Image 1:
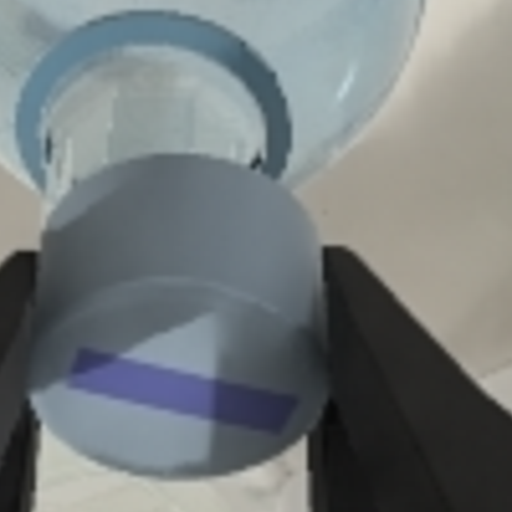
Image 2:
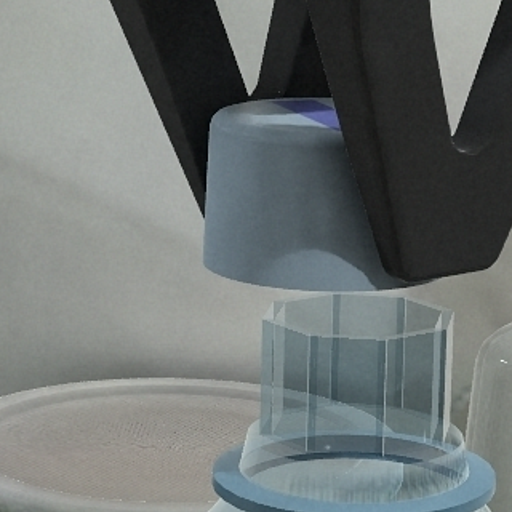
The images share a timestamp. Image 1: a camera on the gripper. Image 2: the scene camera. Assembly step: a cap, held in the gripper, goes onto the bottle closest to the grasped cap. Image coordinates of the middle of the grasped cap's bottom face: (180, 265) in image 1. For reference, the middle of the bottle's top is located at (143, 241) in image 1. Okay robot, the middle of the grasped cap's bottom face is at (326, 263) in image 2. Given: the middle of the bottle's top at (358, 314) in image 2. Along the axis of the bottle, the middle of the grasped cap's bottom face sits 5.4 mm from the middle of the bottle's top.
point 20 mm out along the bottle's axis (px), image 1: (130, 381)
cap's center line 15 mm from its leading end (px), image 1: (177, 376)
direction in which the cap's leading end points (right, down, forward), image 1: [0.00, -0.49, 0.87]
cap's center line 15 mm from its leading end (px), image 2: (330, 135)
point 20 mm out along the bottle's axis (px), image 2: (363, 144)
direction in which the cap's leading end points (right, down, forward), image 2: [-0.04, 0.98, 0.18]
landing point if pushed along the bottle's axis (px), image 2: (325, 309)
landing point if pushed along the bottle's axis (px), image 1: (182, 231)
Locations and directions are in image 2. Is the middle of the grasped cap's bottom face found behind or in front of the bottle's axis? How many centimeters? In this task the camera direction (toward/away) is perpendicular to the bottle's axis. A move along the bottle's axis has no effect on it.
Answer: behind, 0.20 cm
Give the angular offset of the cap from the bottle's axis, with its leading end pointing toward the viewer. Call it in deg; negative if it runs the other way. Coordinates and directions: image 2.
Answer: 1
